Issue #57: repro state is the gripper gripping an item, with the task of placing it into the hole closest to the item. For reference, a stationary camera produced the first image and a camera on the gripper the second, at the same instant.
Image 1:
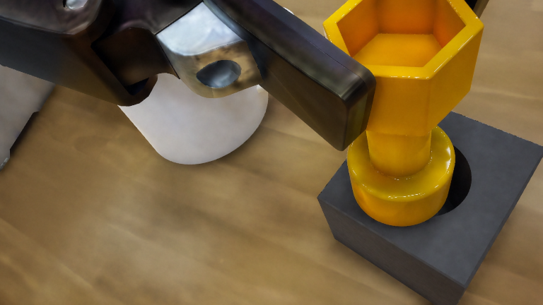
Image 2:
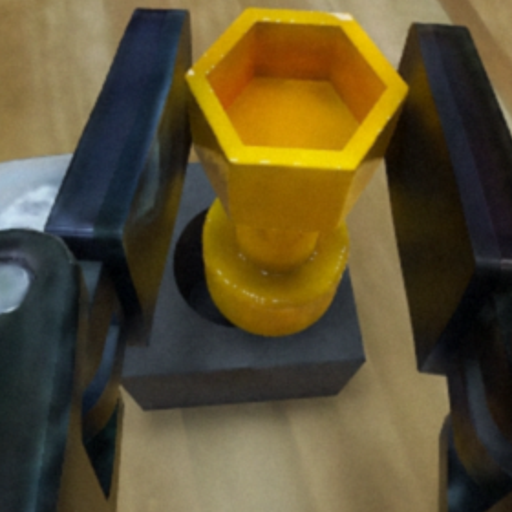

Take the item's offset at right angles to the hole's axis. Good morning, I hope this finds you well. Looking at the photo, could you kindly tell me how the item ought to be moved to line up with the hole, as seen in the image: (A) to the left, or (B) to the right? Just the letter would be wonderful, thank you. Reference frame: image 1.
B
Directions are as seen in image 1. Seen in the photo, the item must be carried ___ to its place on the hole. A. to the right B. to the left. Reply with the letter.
A
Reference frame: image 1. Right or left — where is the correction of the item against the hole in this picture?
Right
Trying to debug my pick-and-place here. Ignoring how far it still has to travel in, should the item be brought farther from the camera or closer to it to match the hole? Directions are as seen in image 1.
Farther
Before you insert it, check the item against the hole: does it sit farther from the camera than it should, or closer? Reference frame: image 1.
Closer
